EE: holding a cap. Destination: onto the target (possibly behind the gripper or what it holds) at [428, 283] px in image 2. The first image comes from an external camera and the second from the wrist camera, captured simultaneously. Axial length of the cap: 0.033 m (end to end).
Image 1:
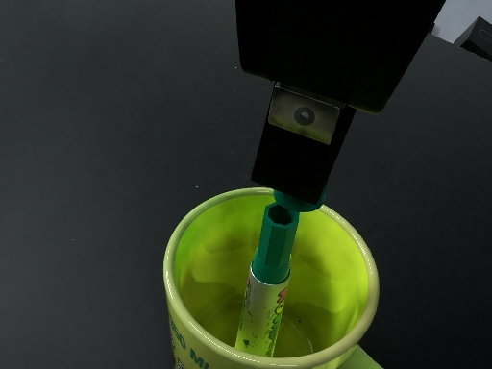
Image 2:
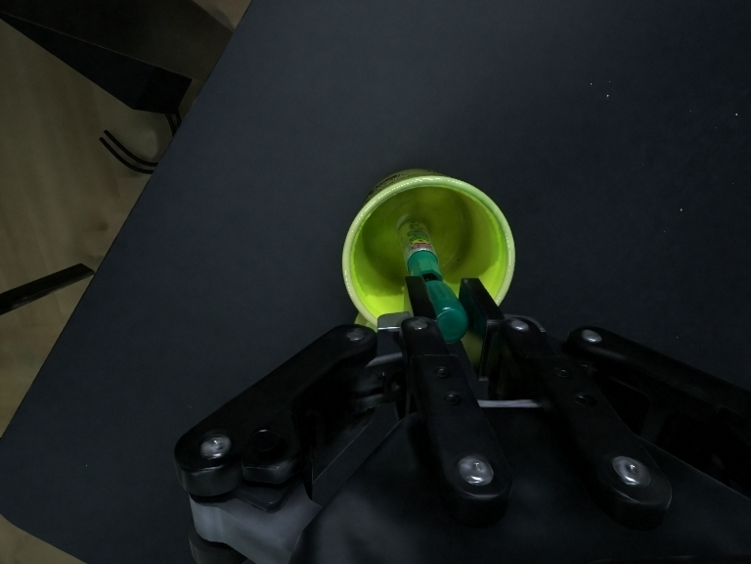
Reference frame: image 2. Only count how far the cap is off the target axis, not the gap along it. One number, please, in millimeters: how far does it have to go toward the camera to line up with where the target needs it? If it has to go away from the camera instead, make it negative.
+4.5 mm
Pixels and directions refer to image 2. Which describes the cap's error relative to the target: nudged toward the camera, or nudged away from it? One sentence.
It's nudged away from the camera.
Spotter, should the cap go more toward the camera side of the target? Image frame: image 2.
Yes
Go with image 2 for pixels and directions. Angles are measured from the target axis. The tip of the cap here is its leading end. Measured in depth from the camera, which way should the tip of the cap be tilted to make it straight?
Toward the camera
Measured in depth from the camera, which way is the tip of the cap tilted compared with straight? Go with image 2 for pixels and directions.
Away from the camera
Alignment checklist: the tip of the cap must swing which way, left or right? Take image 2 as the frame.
right
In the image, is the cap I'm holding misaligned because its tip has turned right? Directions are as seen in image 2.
No
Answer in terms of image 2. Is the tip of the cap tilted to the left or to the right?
The tip is tilted to the left.
